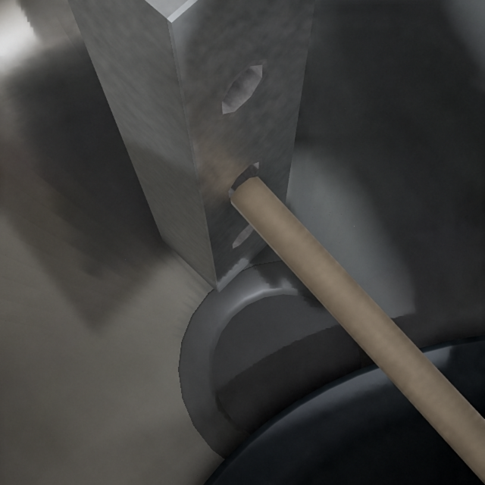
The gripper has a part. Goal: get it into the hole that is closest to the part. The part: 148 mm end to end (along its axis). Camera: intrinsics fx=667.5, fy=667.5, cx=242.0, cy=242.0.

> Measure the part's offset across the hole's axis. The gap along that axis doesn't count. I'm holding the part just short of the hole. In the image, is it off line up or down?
down

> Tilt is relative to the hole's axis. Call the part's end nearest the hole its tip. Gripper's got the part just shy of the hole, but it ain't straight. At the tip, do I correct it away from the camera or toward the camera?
Toward

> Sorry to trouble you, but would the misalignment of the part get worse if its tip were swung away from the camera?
Yes

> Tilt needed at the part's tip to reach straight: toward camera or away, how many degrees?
Toward, 4°

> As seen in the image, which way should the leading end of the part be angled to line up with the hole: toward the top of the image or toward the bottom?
bottom

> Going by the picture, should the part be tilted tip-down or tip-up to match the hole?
tip-down
